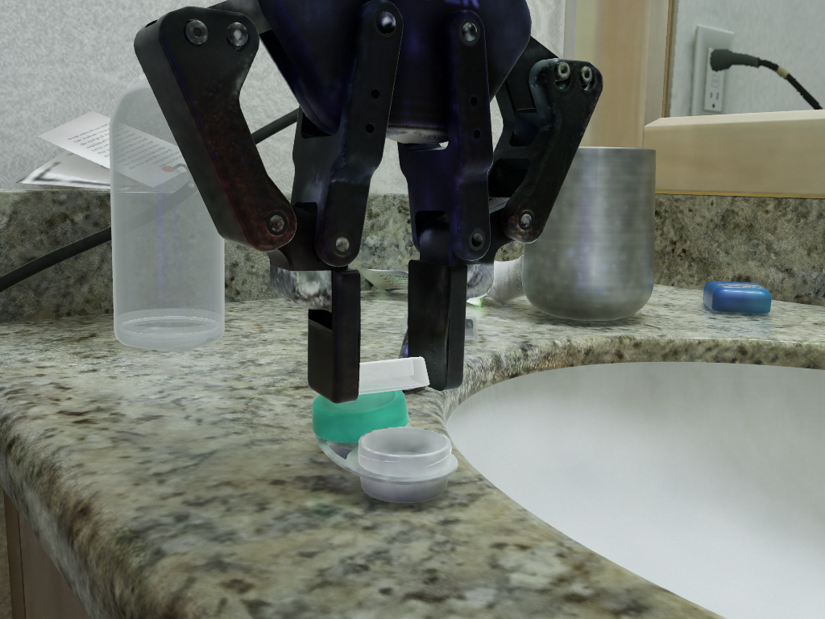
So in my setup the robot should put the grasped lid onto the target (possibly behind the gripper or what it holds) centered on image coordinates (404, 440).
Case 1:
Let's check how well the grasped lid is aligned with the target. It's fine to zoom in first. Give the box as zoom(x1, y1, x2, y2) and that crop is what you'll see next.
zoom(290, 300, 530, 540)
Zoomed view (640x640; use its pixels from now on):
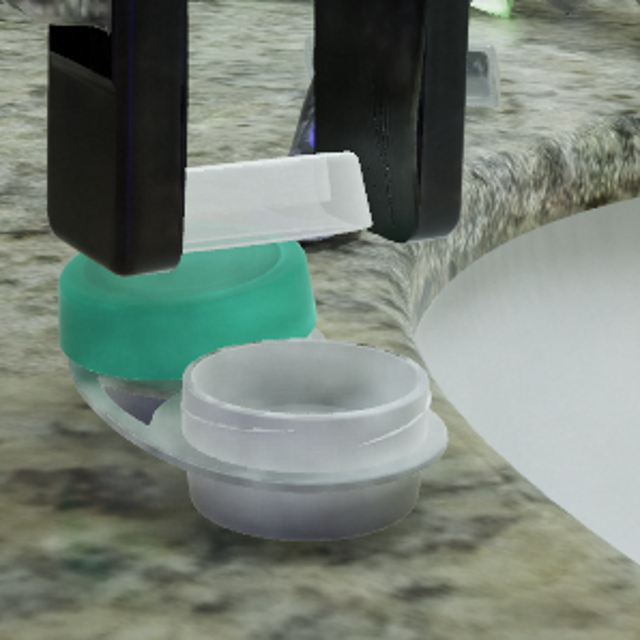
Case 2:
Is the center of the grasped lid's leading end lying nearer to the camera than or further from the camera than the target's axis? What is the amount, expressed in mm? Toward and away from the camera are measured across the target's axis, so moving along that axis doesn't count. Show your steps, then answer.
Leading end at (233, 242), target at (305, 375)
Gap along the axis ≈ 11.7 mm
Pushed straight on, it lands at (233, 341)
Its miss has a component of 33.3 px further from the camera
Scale that way ≈ 2.81 px/mm
Offset = 33.3 / 2.81 = 11.9 mm
=> 11.9 mm further
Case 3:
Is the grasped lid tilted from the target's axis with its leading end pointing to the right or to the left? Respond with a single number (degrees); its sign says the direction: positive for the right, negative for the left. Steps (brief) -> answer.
Leading end at (233, 242)
10 mm back along its center line: (224, 154)
If it were straight, that would be at (234, 156)
The difference has a component of 10.6 px to the left
At about 8.8 px/mm, that's 10.6 / 8.8 = 1.2 mm
Its upper end leans asin(1.2 / 10) = 7° that way, so its leading end points to the right
=> 7
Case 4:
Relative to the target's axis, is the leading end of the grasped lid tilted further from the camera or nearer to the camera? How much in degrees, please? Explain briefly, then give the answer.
If it were straight, the grasped lid would be seen about 75° from end-on
It's seen about 88° from end-on
Its upper end leans 88 - 75 = 13° further from the camera, so its leading end points nearer to the camera
=> 13° nearer
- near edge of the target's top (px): (307, 417)
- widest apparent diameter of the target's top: 245 px
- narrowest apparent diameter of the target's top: 80 px
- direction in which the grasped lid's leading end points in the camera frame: [0.11, 0.99, -0.06]
